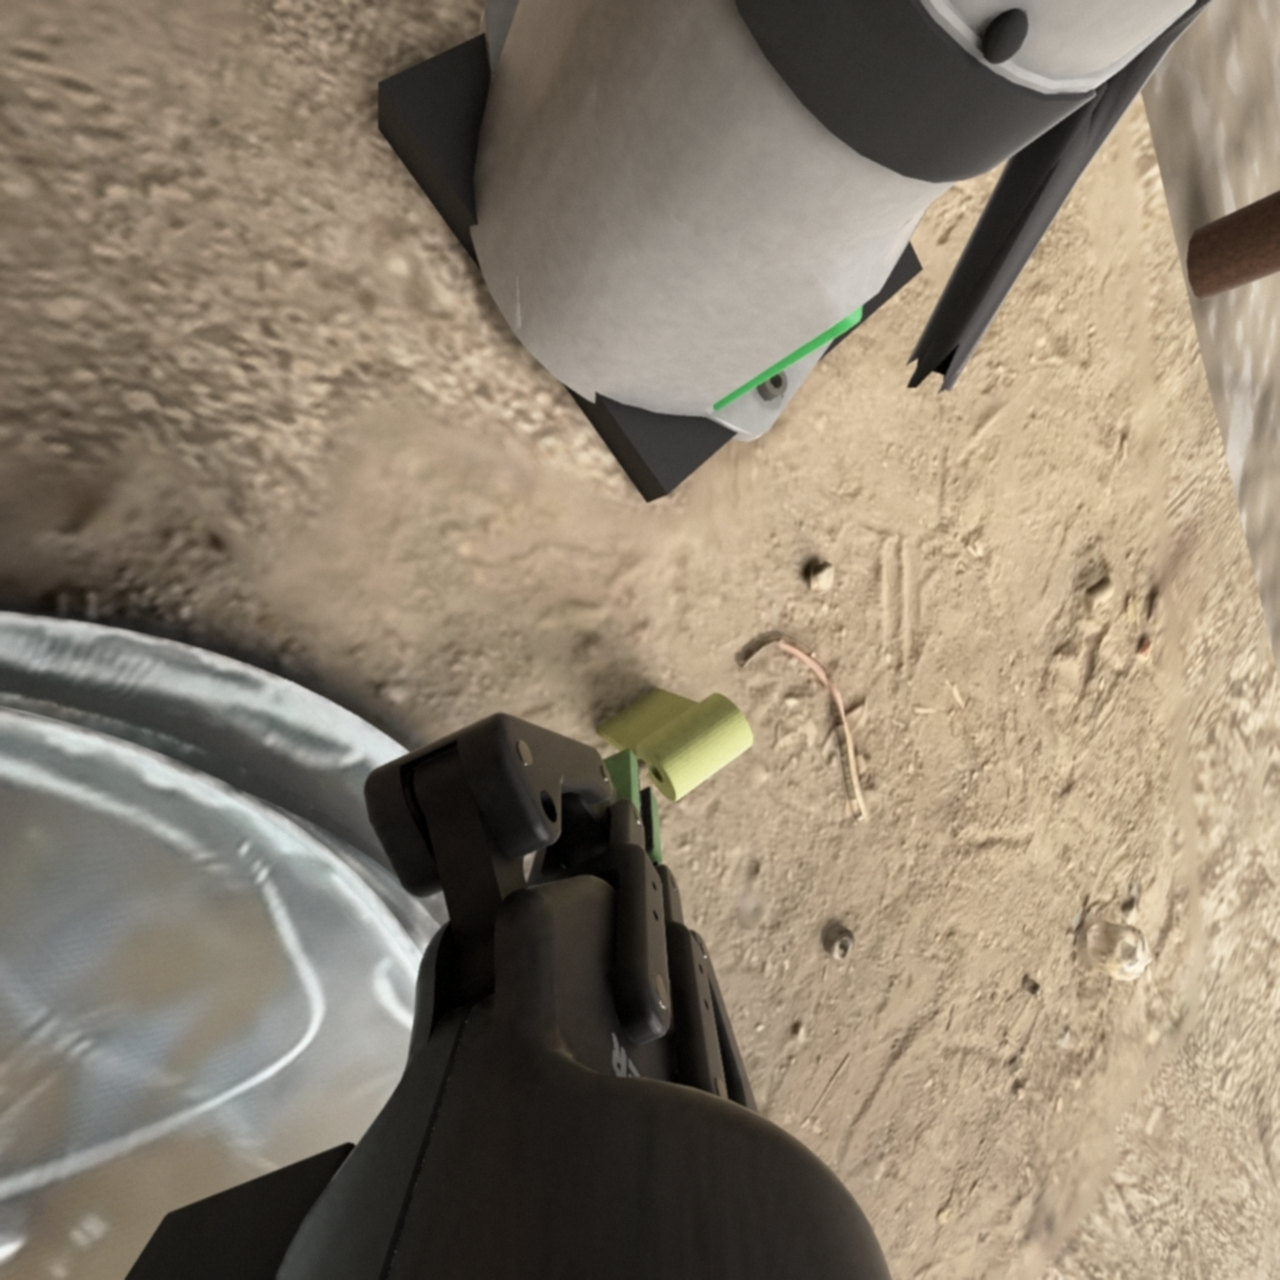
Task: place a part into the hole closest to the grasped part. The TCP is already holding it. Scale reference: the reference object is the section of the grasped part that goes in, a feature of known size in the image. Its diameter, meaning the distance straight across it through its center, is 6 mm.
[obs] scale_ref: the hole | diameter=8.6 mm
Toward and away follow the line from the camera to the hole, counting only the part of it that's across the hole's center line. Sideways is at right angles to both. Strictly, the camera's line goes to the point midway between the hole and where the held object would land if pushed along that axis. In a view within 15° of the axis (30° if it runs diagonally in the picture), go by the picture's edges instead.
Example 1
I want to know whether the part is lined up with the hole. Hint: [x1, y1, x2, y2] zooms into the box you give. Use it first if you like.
[600, 690, 700, 790]
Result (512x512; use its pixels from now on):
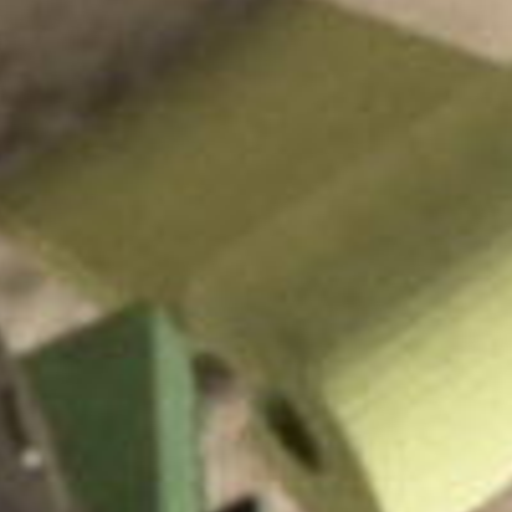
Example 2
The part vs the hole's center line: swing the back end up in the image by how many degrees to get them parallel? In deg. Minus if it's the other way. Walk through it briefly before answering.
Leading end at x=228, y=384
10 mm back along its center line: x=115, y=465
If it were straight, that would be at x=112, y=464
The difference has a component of 2.8 px down in the image
At about 14.75 px/mm, that's 2.8 / 14.75 = 0.2 mm
Its back end leans asin(0.2 / 10) = 1° that way, so its leading end points up in the image
Final answer: 1
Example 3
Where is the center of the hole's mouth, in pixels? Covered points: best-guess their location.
x=285, y=423
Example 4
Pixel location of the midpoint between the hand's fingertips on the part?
x=77, y=506
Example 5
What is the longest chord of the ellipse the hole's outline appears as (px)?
123 px
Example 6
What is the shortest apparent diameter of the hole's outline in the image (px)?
31 px
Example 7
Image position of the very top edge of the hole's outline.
x=250, y=372
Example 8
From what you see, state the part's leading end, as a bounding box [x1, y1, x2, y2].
[202, 347, 255, 420]
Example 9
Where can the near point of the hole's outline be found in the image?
x=298, y=414
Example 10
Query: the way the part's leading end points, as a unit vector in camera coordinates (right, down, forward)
[0.78, -0.47, 0.41]
